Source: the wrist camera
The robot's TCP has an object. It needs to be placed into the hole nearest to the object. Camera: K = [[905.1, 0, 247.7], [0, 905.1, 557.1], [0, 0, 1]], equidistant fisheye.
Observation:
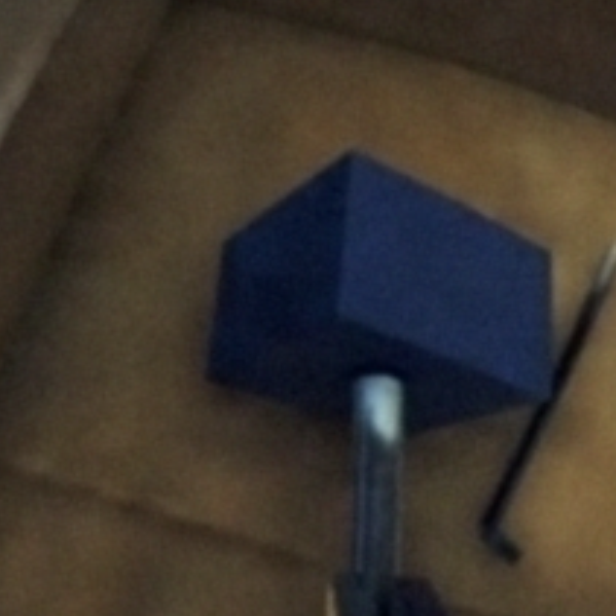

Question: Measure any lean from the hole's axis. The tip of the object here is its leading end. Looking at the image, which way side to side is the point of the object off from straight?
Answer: Left
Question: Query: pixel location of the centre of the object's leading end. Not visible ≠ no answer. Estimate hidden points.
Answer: [378, 383]
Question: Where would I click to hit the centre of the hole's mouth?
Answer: [379, 375]
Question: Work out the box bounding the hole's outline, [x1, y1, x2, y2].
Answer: [346, 363, 411, 387]
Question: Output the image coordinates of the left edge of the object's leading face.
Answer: [354, 382]
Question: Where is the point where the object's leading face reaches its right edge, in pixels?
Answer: [401, 384]
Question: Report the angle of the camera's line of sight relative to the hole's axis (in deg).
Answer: 69
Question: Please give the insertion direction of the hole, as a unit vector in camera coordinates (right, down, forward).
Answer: [0.11, -0.98, 0.15]
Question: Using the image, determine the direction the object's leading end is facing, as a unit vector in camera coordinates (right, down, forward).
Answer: [0.05, -0.99, 0.16]
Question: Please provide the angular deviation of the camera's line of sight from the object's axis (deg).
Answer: 70
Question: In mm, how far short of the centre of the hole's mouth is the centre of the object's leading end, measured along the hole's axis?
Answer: 2.4 mm
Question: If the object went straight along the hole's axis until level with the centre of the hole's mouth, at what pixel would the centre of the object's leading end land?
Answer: [378, 372]
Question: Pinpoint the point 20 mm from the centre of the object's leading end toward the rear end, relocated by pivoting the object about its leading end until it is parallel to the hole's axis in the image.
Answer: [370, 475]
